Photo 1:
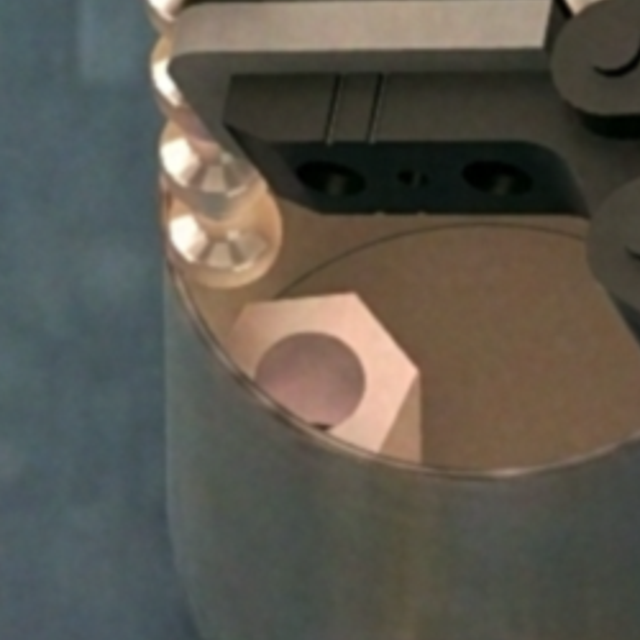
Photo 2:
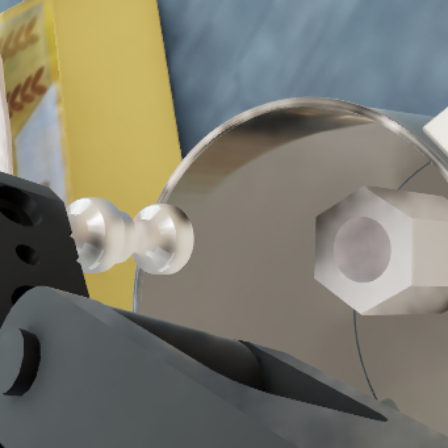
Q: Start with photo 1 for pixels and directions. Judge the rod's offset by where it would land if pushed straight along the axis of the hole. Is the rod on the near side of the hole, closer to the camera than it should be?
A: Yes
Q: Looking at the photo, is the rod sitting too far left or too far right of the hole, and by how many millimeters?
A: Too far left, 7.8 mm
